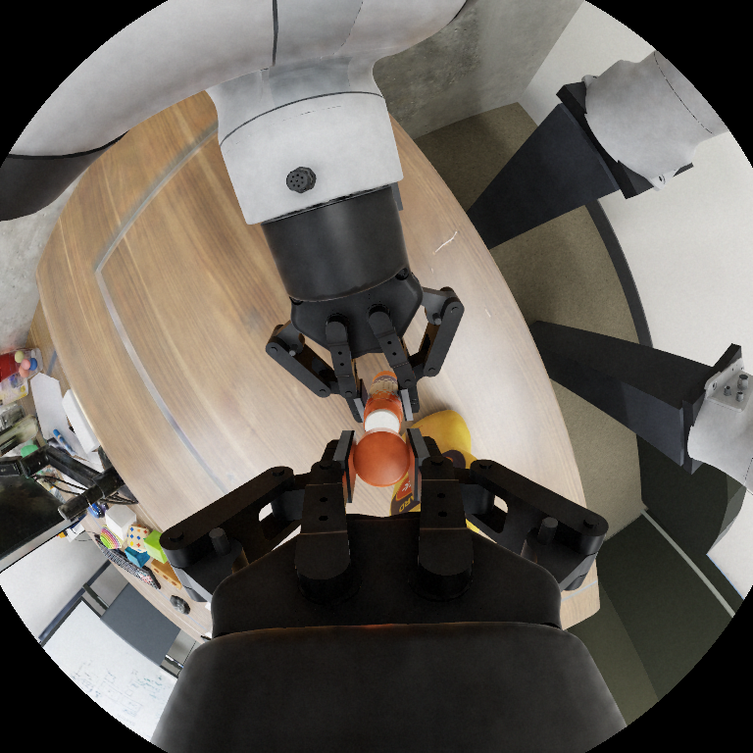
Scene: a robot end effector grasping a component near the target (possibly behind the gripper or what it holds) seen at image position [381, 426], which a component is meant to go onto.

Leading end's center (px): (381, 451)
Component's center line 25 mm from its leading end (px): (381, 460)
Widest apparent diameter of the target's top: 35 px
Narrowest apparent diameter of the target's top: 31 px
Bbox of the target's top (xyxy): [364, 410, 399, 441]
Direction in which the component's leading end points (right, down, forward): [0.01, 0.09, 1.00]
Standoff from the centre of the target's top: 33 mm
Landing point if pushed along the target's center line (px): (384, 426)
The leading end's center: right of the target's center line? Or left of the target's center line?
Right
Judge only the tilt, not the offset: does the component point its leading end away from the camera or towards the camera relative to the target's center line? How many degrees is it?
Away, 20°
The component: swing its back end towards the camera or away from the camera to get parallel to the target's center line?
Away
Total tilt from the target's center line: 20°
